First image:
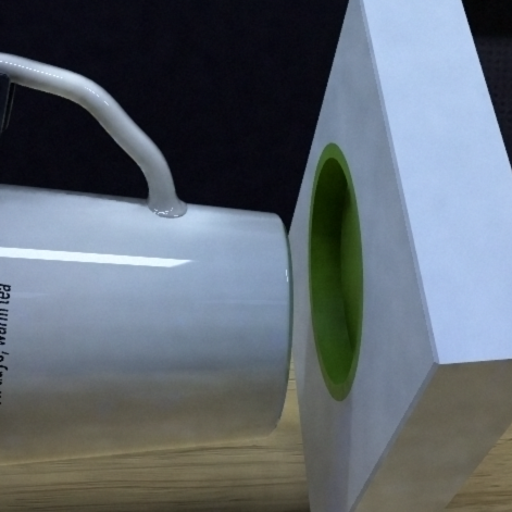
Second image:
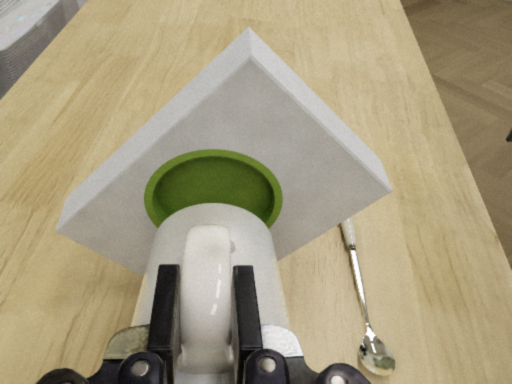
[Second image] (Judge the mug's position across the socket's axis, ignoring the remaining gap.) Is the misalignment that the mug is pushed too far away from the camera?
Yes
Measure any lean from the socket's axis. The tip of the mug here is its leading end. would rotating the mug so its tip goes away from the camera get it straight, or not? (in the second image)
no
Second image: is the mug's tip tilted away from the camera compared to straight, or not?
yes
